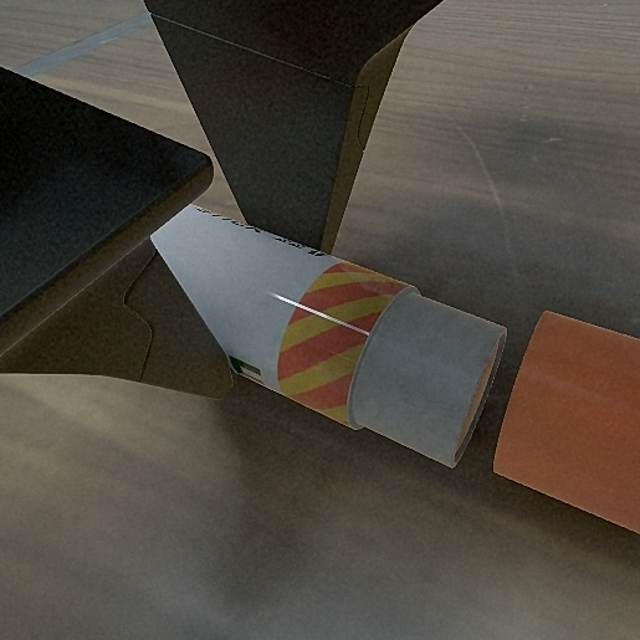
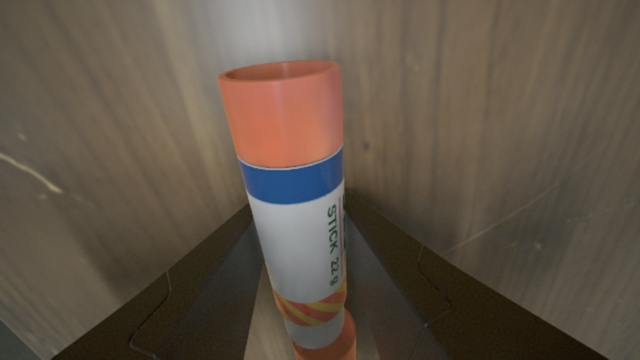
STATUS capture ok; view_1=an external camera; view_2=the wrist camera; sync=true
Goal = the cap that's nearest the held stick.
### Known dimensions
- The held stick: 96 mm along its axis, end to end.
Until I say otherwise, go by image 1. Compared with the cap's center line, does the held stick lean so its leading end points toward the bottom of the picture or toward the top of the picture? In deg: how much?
Down, 2 degrees

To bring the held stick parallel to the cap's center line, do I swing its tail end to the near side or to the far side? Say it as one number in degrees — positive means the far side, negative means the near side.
4

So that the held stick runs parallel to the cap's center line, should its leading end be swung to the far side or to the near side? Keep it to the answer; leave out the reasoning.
Near side
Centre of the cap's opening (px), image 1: (522, 389)
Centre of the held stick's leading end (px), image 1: (481, 396)
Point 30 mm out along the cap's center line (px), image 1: (366, 332)
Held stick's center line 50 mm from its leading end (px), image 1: (244, 296)
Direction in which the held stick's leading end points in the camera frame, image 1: [0.91, 0.33, -0.27]
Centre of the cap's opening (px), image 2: (323, 328)
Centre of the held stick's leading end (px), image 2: (314, 317)
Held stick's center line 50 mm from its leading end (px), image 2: (302, 227)
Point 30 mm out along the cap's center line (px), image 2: (317, 277)
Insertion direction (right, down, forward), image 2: [0.07, 0.89, 0.45]
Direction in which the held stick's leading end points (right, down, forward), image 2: [0.07, 0.85, 0.53]
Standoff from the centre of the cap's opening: 6 mm
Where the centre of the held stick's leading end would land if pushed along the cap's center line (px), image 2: (315, 326)
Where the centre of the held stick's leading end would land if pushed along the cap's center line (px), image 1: (515, 409)
